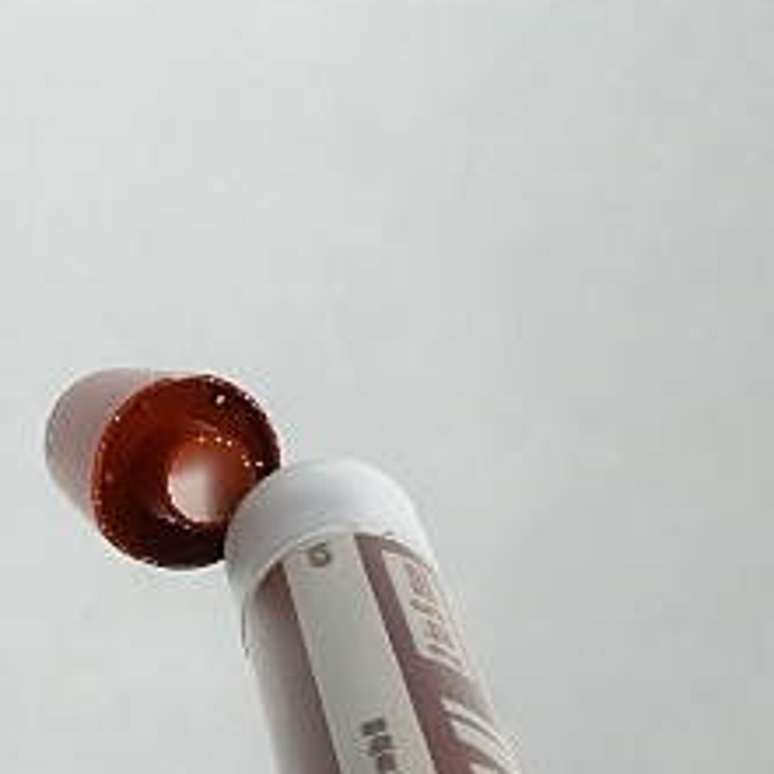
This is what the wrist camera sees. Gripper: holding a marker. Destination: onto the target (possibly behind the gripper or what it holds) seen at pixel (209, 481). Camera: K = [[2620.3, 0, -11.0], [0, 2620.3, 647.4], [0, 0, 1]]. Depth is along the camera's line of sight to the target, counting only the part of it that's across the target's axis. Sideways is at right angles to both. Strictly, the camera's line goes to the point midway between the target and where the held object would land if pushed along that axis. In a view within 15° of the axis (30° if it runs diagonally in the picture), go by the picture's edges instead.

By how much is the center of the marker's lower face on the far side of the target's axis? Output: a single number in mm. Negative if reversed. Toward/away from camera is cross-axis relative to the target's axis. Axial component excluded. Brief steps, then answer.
Leading end at [322, 548], target at [209, 481]
Gap along the axis ≈ 3.4 mm
Pushed straight on, it lands at [308, 542]
Its miss has a component of 114.7 px farther from the camera
Scale that way ≈ 10.19 px/mm
Offset = 114.7 / 10.19 = 11.3 mm
So: 11.3

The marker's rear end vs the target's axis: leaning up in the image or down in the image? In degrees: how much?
18° down

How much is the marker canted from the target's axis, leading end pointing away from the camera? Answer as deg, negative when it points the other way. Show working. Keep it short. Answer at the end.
Leading end at [322, 548]
30 mm back along its center line: [368, 692]
If it were straight, that would be at [465, 610]
The difference has a component of 45.7 px closer to the camera
At about 11.31 px/mm, that's 45.7 / 11.31 = 4.0 mm
Its rear end leans asin(4.0 / 30) = 8° that way, so its leading end points farther from the camera
So: 8
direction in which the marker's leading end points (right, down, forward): [-0.01, -0.42, 0.91]
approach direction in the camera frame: [-0.26, -0.20, 0.94]
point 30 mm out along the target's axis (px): [337, 534]
